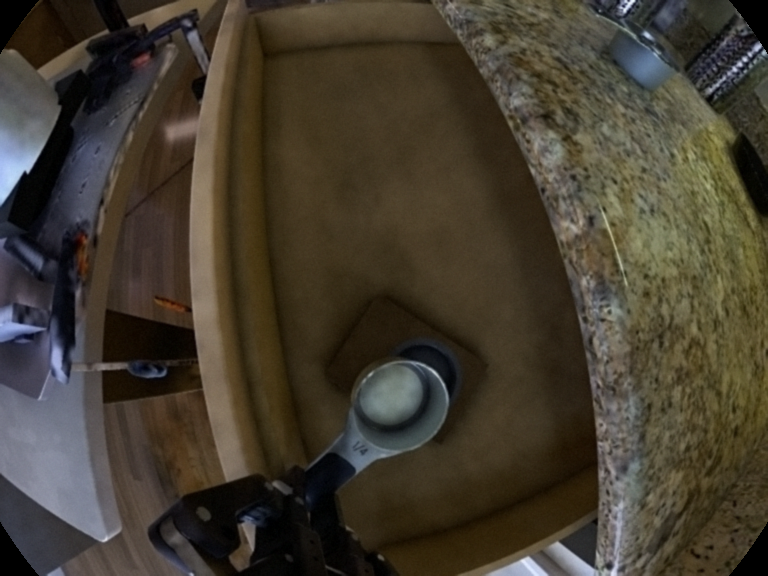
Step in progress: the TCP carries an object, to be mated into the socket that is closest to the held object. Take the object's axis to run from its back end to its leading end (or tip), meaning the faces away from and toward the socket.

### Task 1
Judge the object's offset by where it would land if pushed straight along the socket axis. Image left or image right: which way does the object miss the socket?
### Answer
Image left

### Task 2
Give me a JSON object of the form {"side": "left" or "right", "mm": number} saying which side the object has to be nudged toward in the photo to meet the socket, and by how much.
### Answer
{"side": "right", "mm": 30}

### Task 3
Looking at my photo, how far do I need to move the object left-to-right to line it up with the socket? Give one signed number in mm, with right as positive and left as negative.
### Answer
+30 mm

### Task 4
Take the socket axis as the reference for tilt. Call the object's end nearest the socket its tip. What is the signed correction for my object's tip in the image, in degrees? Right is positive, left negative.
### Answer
7°

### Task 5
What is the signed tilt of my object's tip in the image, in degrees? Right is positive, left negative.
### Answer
-7°

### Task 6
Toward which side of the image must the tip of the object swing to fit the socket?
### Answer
Right

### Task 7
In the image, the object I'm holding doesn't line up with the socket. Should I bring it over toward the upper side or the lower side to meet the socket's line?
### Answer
upper

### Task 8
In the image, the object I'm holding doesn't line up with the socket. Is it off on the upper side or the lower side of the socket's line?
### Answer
lower

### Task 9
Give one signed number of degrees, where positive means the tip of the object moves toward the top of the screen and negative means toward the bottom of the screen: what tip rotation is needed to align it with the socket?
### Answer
-11

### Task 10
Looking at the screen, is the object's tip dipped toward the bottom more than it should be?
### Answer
No

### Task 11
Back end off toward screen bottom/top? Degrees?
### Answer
Toward screen bottom, 11°
